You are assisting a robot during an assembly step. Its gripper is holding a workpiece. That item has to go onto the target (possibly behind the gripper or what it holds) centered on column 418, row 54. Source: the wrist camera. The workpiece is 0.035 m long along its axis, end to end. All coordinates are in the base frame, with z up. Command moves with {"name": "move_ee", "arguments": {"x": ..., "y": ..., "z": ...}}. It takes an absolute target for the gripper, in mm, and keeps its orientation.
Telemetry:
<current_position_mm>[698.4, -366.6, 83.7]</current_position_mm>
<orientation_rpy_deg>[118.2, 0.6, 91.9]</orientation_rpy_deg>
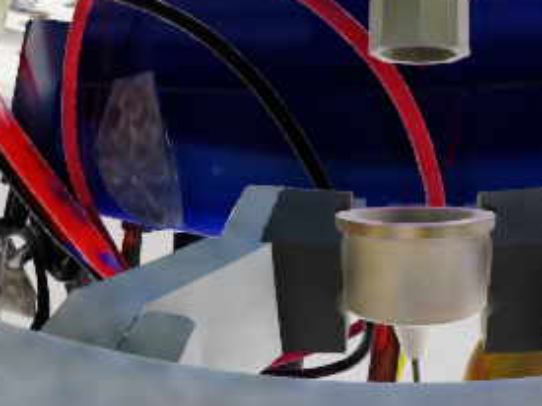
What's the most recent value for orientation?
[118.2, 0.6, 91.9]
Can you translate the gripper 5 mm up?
{"name": "move_ee", "arguments": {"x": 698.4, "y": -366.6, "z": 88.7}}
